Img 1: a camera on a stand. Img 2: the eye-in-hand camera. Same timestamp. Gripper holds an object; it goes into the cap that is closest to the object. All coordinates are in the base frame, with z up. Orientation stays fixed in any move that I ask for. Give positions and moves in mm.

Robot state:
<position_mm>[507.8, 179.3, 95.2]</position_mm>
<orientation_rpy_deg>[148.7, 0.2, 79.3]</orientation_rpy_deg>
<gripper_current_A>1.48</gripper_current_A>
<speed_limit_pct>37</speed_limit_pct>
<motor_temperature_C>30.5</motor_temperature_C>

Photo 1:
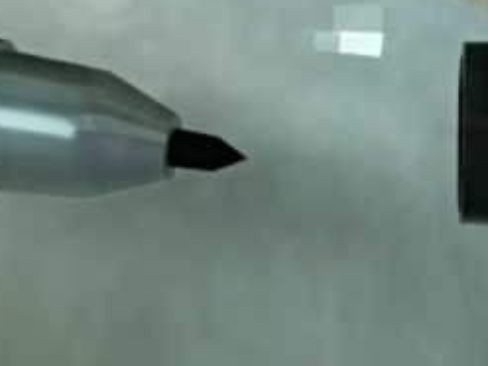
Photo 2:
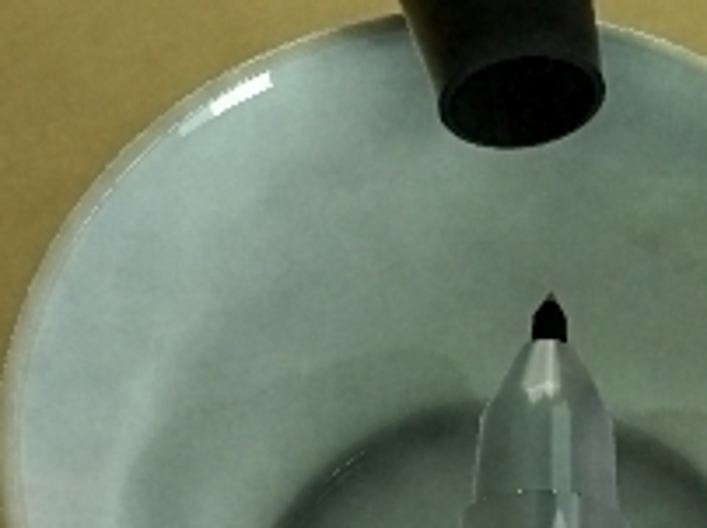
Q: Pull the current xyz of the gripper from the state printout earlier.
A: [507.8, 179.3, 95.2]
